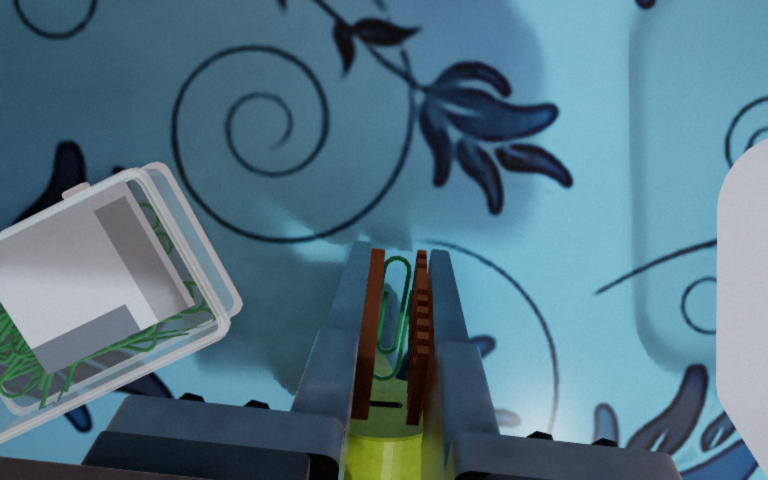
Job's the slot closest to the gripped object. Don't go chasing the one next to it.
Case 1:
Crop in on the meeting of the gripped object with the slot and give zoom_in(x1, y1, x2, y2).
zoom_in(300, 270, 480, 450)
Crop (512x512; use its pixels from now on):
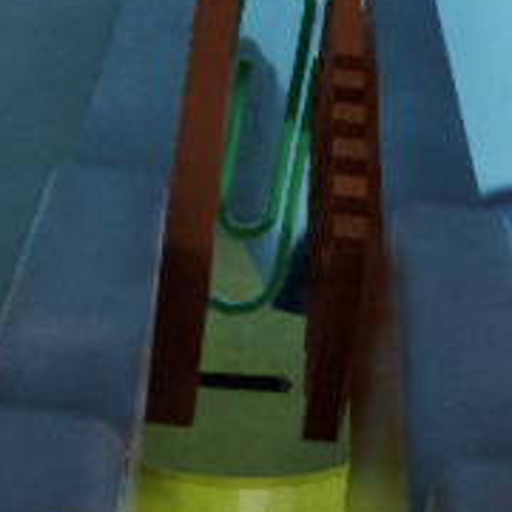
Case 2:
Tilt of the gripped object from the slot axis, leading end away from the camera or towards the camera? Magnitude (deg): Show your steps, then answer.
If it were straight, the gripped object would be seen about 66° from end-on
It's seen about 69° from end-on
Its tail end leans 69 - 66 = 3° away from the camera, so its leading end points towards the camera
=> Towards, 3 degrees
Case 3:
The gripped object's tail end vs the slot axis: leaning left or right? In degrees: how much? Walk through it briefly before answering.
Leading end at (226, 315)
20 mm back along its center line: (270, 76)
If it were straight, that would be at (247, 77)
The difference has a component of 22.6 px right
At about 12.76 px/mm, that's 22.6 / 12.76 = 1.8 mm
Its tail end leans asin(1.8 / 20) = 5° that way, so its leading end points left
=> Right, 5 degrees
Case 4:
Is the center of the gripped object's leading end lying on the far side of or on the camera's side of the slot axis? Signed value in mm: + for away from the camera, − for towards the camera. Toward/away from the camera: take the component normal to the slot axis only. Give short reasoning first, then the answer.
Leading end at (226, 315), slot at (221, 380)
Gap along the axis ≈ 1.5 mm
Pushed straight in, it lands at (225, 333)
Its miss has a component of 47.7 px away from the camera
Scale that way ≈ 5.72 px/mm
Offset = 47.7 / 5.72 = 8.3 mm
=> +8.3
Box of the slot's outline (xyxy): [159, 370, 282, 390]
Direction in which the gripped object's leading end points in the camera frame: [-0.17, 0.97, 0.15]
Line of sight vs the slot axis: 64 degrees
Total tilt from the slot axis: 6 degrees
